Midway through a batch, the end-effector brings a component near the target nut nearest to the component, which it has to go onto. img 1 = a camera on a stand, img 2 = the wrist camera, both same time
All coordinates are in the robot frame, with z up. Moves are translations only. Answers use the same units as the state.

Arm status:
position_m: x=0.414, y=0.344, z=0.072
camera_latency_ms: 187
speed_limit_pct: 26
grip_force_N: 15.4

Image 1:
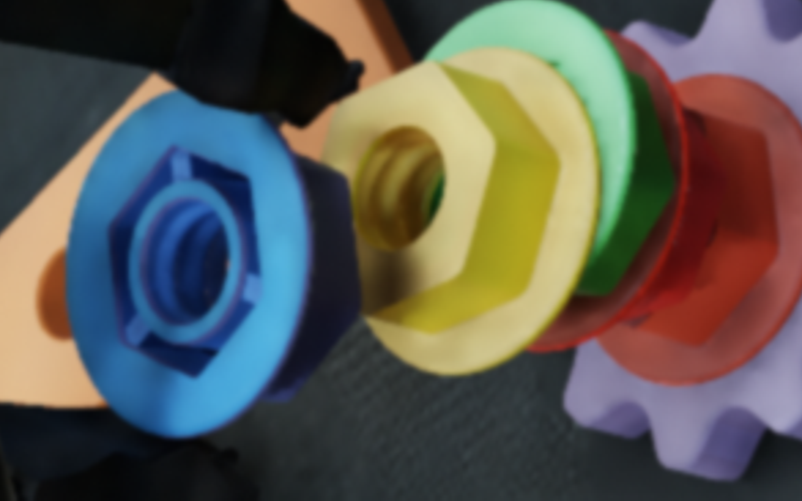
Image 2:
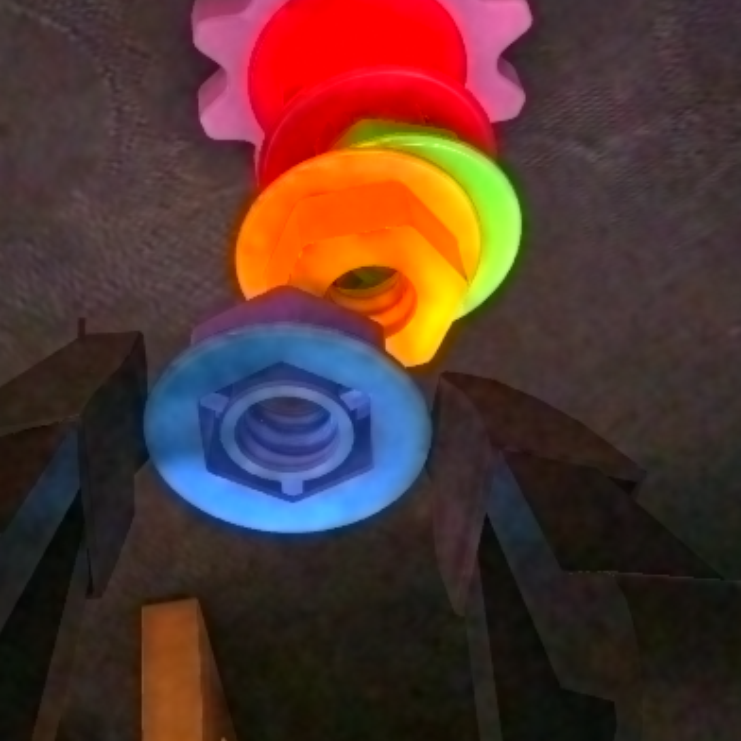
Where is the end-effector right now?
x=0.414, y=0.344, z=0.072

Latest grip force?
15.4 N

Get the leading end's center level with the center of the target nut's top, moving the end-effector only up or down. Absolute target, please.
x=0.414, y=0.344, z=0.060
